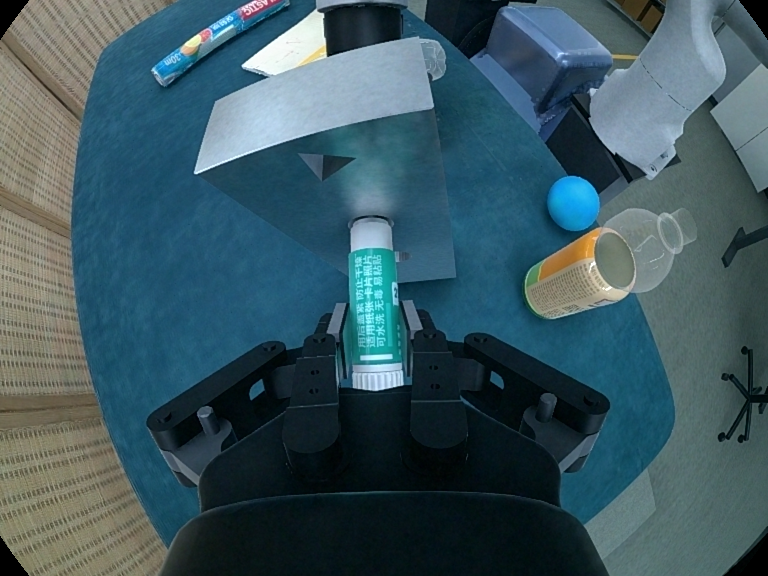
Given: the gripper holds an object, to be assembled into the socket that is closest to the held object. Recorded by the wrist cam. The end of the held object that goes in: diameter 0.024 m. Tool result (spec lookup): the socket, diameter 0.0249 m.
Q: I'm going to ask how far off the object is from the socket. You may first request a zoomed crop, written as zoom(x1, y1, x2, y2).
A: zoom(240, 140, 510, 410)
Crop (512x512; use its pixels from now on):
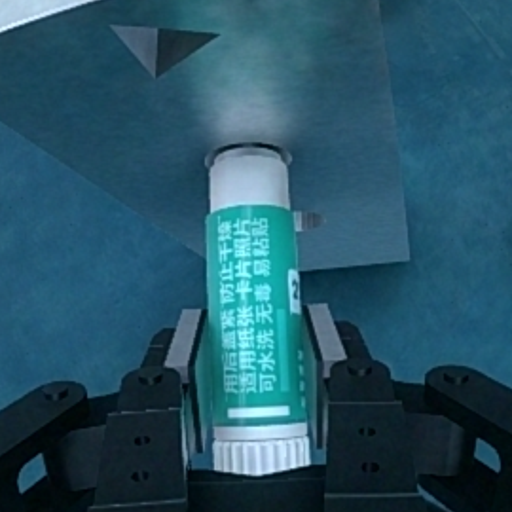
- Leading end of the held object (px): [247, 160]
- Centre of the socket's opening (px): [248, 161]
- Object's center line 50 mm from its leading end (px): [255, 340]
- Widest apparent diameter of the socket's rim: 87 px
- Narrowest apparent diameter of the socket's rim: 35 px
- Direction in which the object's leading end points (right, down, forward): [-0.05, -0.98, 0.19]
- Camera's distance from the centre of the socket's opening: 17.2 cm
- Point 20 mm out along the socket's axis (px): [250, 227]
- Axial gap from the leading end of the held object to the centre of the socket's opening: 1 mm
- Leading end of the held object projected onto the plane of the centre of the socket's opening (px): [247, 155]

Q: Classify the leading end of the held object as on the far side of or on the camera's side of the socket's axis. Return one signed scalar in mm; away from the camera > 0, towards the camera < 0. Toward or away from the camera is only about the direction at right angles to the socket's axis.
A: -4

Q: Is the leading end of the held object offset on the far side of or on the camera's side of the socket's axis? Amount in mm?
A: Camera's side, 4 mm
